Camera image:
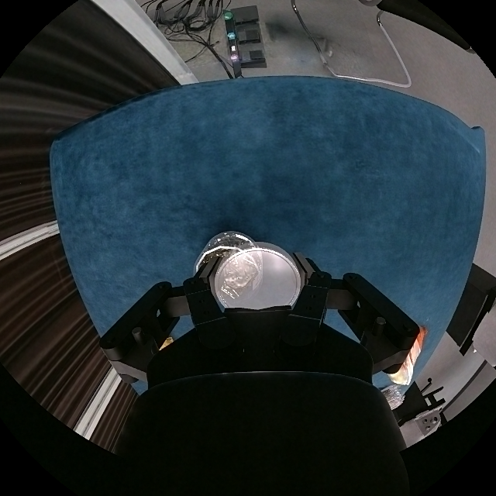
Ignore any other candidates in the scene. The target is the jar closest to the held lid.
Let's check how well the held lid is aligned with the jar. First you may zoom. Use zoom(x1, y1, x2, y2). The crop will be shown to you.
zoom(160, 190, 350, 380)
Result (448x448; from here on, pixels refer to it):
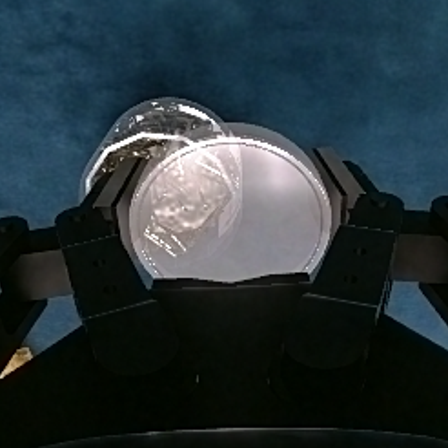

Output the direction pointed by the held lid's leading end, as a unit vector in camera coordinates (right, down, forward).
[0.03, -0.35, 0.94]

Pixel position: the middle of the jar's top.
(159, 205)

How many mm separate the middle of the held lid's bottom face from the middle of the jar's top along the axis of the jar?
13.5 mm

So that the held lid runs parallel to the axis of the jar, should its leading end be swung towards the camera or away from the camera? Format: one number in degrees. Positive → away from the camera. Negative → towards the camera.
-0.1

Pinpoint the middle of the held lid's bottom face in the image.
(230, 215)

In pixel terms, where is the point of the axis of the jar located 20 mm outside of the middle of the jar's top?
(150, 238)

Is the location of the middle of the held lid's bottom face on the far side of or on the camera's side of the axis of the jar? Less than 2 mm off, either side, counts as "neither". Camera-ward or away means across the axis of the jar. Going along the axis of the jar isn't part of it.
Camera's side

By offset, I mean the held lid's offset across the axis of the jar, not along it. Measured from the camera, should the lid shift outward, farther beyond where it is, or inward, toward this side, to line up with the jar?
Outward

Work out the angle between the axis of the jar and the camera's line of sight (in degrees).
29.5 degrees

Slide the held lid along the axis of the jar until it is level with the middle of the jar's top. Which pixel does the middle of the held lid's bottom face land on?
(230, 194)
